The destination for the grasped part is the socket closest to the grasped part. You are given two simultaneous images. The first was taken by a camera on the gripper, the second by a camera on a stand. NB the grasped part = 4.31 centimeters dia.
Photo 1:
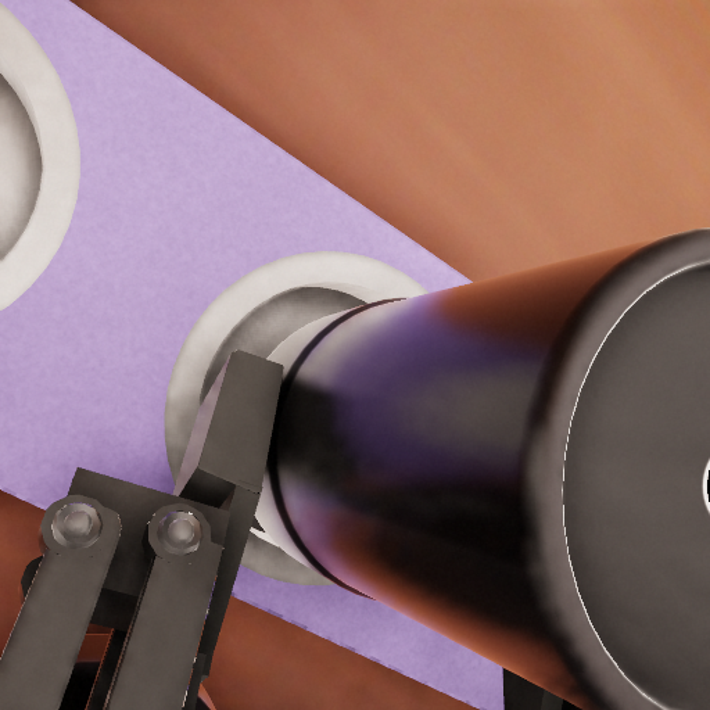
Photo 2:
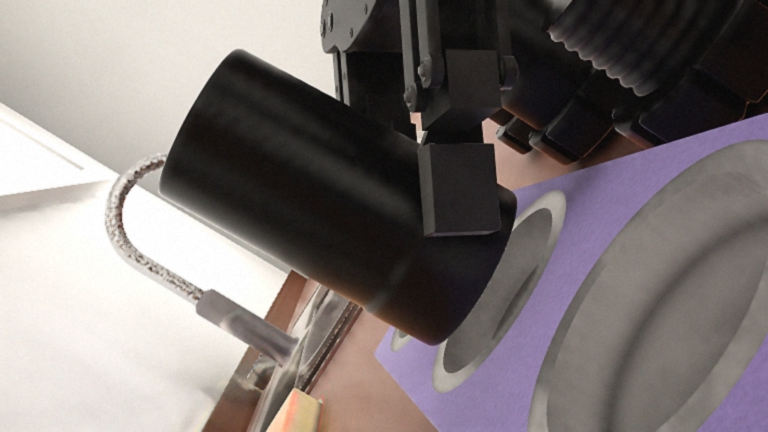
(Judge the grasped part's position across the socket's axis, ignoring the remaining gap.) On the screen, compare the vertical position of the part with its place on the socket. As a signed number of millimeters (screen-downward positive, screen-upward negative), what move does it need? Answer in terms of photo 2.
+1 mm
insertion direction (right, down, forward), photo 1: [-0.37, -0.01, 0.93]
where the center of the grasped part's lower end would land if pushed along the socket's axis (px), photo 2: [493, 282]
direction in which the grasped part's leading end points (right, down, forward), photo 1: [-0.38, 0.06, 0.92]
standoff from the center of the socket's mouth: 0.7 cm
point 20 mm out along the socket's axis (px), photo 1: [381, 429]
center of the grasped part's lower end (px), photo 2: [471, 268]
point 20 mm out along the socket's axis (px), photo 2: [425, 246]
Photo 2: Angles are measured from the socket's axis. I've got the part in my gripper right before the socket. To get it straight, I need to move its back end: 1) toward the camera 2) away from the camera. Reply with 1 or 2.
2
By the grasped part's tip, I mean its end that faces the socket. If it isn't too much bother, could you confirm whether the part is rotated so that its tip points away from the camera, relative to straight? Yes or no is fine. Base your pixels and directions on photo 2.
Yes
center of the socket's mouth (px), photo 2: [495, 289]
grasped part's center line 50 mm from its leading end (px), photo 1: [552, 464]
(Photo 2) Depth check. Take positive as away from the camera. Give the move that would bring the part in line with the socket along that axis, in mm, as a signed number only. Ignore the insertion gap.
-4
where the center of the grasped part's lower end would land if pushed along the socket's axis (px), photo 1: [350, 437]
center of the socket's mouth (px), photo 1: [334, 418]
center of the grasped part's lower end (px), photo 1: [365, 442]
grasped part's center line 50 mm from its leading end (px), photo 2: [292, 171]
